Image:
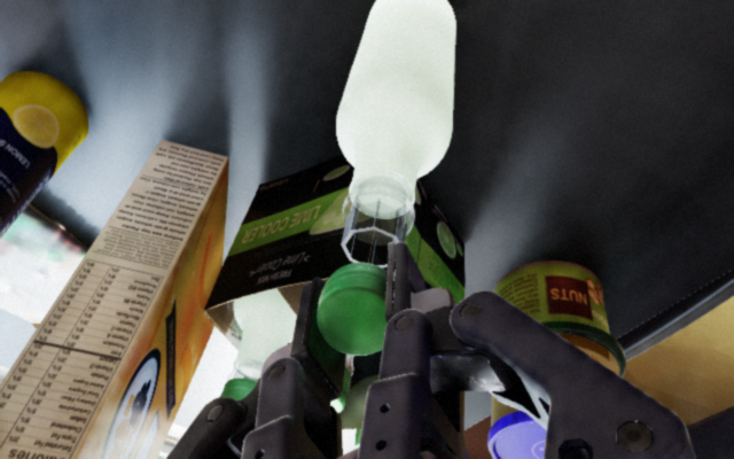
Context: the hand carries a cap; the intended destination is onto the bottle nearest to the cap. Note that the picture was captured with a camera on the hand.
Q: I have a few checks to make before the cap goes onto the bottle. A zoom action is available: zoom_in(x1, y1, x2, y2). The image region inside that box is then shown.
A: zoom_in(260, 190, 450, 380)
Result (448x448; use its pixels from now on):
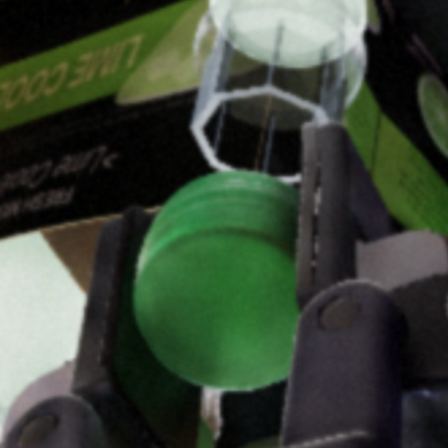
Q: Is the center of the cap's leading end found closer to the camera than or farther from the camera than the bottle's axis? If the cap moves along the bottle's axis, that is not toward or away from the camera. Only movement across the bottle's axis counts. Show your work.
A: Leading end at (241,250), bottle at (264,138)
Gap along the axis ≈ 13.6 mm
Pushed straight on, it lands at (254,177)
Its miss has a component of 40.6 px farther from the camera
Scale that way ≈ 4.58 px/mm
Offset = 40.6 / 4.58 = 8.9 mm
=> farther
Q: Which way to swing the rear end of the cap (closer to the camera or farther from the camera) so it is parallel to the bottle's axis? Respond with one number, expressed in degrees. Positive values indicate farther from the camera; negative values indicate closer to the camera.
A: 27
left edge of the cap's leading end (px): (150,233)
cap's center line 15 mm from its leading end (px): (231,301)
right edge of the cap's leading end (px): (332,267)
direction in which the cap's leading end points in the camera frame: [0.08, -0.32, 0.94]
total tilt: 27°
